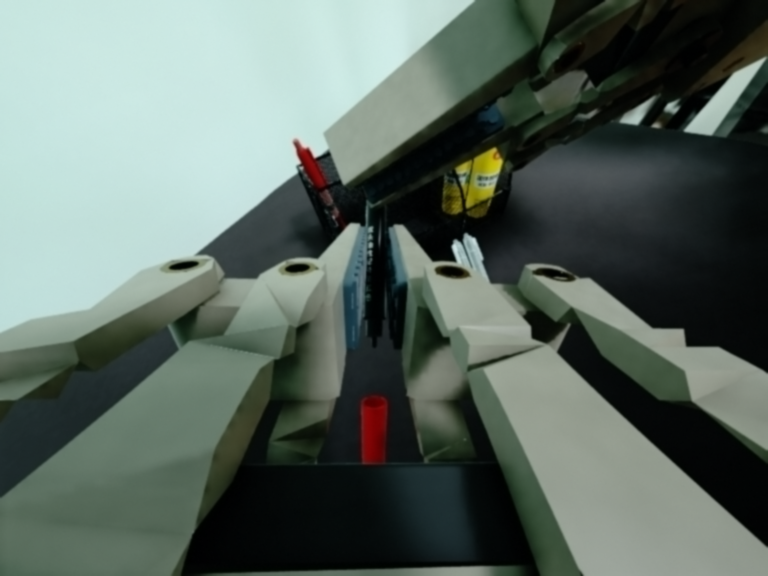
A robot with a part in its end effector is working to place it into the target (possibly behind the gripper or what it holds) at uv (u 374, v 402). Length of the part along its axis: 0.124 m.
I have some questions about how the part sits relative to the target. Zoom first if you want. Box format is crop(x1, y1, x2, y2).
crop(270, 250, 460, 440)
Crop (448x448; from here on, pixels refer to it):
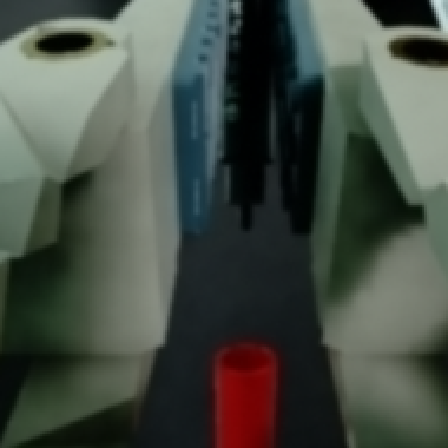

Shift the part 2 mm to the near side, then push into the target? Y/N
No. Swing the part's back end 21° to the near side, pivoting on its leading end. Then make that move, and push it straight in.
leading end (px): [245, 231]
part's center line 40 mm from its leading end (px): [249, 15]
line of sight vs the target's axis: 63°
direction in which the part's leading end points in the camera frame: [0.00, 0.93, -0.36]
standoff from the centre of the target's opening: 20 mm
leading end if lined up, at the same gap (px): [247, 235]
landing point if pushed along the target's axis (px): [244, 351]
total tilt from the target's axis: 21°
